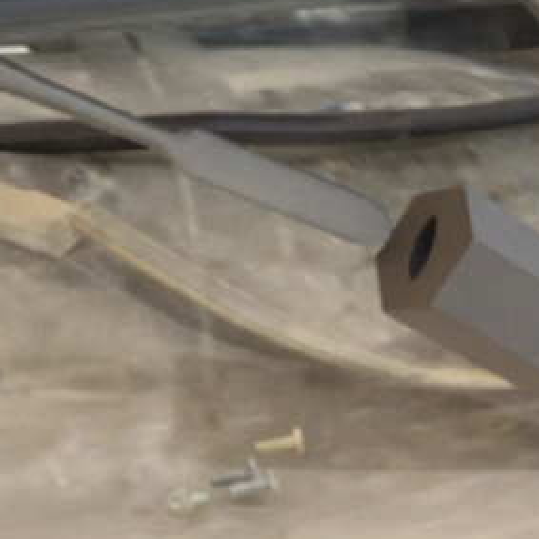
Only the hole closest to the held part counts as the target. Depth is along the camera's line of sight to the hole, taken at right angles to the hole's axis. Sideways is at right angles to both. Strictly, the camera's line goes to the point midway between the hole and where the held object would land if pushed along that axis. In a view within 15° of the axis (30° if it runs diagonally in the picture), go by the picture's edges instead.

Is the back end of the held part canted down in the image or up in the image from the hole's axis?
Down

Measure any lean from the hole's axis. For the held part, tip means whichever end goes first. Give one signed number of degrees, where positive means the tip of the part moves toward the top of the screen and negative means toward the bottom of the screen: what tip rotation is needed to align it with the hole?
-8

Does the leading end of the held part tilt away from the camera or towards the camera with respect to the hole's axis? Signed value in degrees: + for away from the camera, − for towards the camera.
-1

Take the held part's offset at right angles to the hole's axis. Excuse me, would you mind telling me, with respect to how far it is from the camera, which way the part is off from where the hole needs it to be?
Too far from the camera

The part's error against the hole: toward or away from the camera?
Away
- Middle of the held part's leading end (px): (390, 231)
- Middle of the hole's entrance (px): (422, 248)
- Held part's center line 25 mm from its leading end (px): (218, 162)
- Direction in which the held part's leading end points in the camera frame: [0.79, 0.29, 0.54]
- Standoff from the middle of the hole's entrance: 2.2 mm
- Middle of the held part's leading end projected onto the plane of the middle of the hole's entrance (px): (403, 239)
